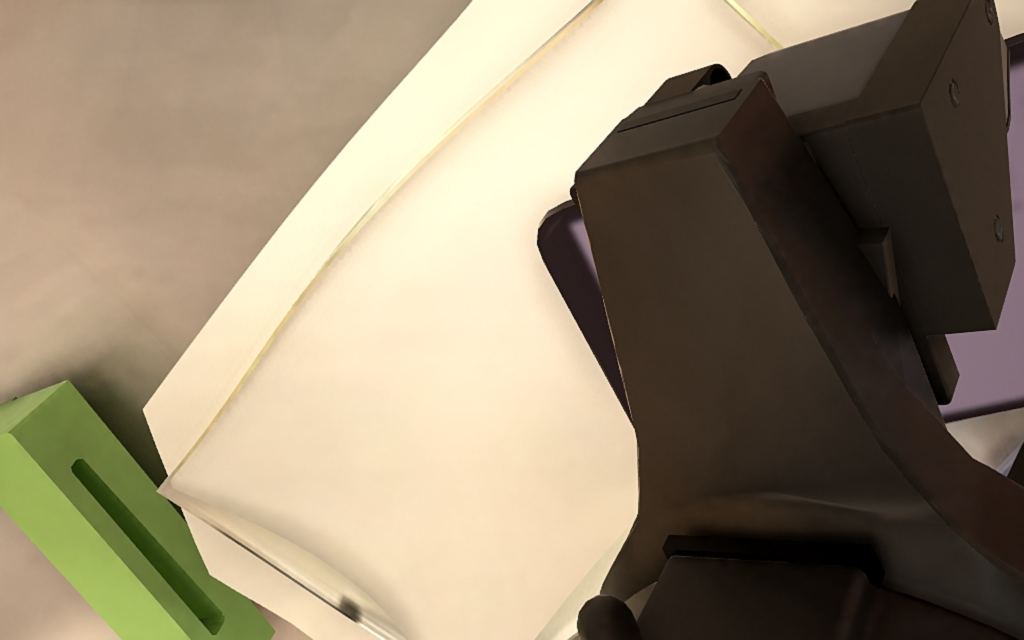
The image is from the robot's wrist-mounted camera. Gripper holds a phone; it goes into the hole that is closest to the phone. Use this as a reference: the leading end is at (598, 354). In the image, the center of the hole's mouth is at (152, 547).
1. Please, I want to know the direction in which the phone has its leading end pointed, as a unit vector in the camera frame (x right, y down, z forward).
[-0.84, 0.26, 0.47]
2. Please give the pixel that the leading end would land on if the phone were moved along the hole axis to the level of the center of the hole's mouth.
(128, 480)
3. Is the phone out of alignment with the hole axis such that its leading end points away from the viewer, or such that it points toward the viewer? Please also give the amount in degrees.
toward, 3°
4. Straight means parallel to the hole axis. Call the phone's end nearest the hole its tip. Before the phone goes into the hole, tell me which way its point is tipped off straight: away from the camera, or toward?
Toward
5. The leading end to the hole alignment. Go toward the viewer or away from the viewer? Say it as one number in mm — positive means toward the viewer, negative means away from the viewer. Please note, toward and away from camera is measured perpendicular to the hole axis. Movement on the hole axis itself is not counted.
-3.8
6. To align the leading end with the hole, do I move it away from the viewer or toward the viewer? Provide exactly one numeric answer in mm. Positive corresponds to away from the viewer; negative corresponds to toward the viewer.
3.8
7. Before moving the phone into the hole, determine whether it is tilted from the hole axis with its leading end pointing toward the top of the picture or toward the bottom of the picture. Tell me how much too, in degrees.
down, 1°
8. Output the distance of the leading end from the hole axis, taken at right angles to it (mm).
22.7 mm
